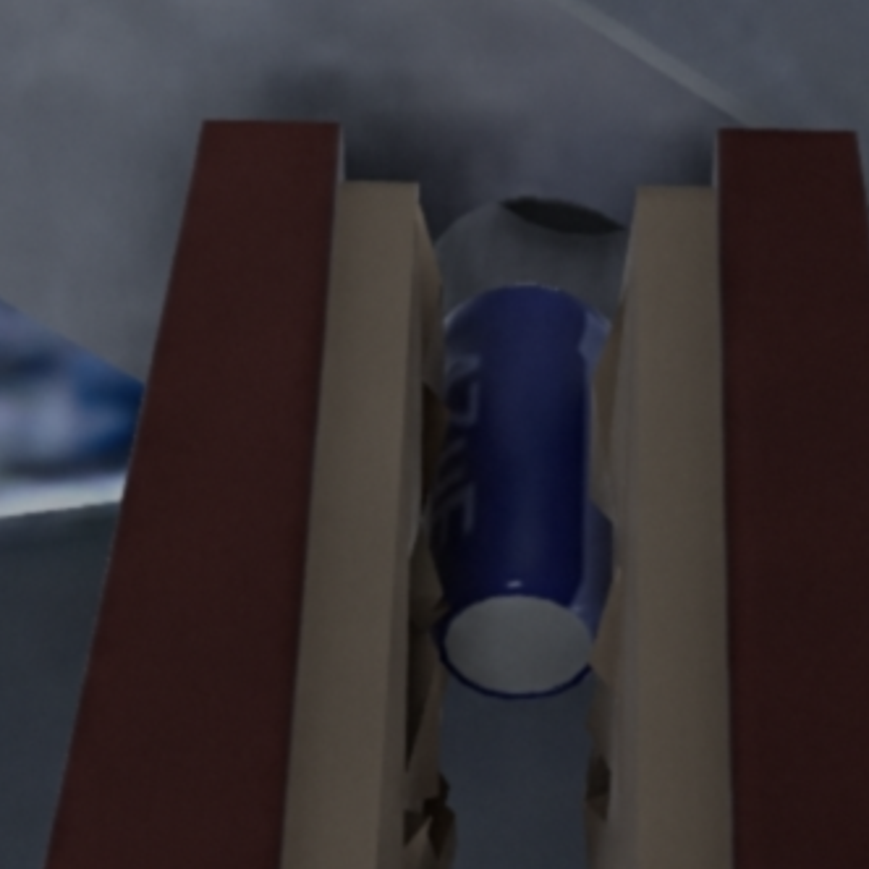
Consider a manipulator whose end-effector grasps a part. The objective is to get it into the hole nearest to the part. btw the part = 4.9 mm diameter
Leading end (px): (526, 337)
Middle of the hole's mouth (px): (545, 292)
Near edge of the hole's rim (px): (565, 200)
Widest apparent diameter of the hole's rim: 241 px
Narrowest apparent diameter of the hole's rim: 181 px
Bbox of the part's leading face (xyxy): [434, 271, 618, 402]
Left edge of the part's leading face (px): (435, 326)
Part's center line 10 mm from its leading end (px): (519, 617)
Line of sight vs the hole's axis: 40.8 degrees
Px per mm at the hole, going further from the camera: 27.7
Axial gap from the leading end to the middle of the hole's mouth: 2 mm
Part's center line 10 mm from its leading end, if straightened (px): (470, 596)
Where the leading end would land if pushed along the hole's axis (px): (536, 293)
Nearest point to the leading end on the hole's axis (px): (535, 336)
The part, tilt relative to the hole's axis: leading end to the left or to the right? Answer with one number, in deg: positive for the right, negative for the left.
-7.5
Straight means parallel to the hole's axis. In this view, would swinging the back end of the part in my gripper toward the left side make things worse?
No
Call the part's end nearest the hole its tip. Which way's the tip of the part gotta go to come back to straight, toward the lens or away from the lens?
Away
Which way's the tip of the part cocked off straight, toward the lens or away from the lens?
Toward
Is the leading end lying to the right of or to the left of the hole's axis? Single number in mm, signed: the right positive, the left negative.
0
